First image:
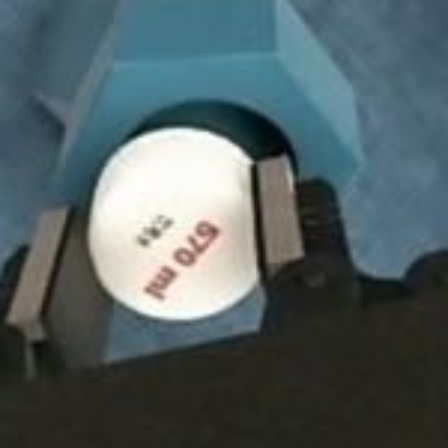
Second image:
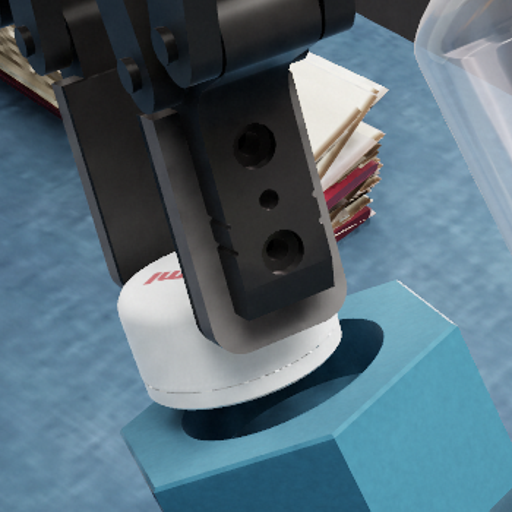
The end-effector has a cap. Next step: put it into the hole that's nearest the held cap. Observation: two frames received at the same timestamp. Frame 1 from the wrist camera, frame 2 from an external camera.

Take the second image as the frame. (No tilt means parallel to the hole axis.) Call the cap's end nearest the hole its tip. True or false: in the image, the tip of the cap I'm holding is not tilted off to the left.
False
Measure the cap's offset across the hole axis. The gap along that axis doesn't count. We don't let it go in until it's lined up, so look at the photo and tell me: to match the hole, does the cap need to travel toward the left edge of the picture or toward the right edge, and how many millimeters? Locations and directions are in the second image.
Toward the right edge, 4.2 mm
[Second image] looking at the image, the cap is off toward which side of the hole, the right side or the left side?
the left side
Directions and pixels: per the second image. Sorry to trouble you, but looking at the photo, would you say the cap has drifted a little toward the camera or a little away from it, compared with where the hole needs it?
away
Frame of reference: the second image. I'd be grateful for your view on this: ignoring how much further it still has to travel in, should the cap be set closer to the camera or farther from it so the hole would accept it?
closer
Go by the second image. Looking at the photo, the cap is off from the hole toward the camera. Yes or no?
No
